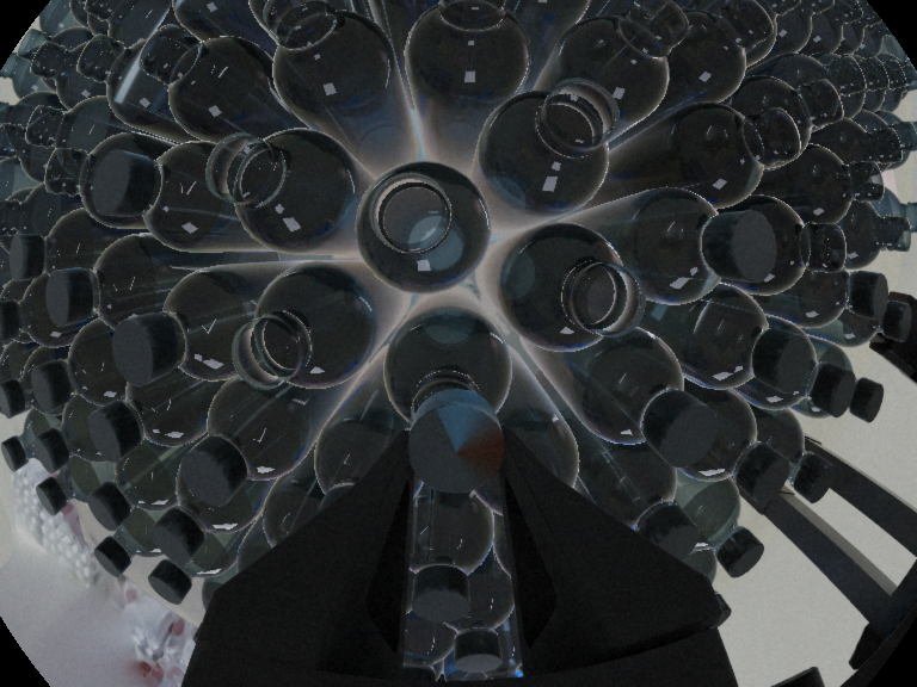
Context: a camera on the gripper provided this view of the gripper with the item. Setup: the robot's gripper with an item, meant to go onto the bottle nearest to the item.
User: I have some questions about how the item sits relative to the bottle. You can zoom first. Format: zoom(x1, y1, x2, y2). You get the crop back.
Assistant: zoom(370, 330, 550, 510)
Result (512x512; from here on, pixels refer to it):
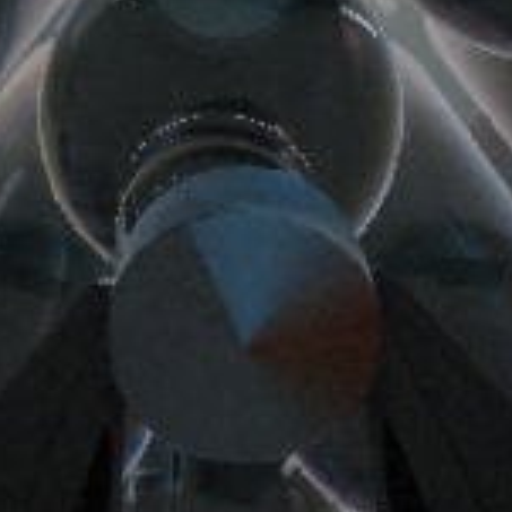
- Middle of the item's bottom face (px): (242, 283)
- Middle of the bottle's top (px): (217, 265)
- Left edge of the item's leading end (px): (119, 283)
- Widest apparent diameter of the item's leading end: 244 px
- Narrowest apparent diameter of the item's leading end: 224 px
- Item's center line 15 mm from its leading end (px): (243, 337)
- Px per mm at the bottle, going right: 8.6
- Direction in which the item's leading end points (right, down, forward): [-0.02, -0.14, 0.99]
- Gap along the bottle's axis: 4.0 mm
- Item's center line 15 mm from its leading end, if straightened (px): (245, 349)
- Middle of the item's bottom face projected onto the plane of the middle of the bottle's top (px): (242, 268)
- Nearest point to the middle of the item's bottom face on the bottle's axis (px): (217, 280)
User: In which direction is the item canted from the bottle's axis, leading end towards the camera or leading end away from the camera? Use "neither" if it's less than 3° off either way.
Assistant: Away
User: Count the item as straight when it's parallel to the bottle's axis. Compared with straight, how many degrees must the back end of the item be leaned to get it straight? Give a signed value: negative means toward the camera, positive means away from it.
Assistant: +5°
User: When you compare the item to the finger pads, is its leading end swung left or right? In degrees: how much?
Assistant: 0°
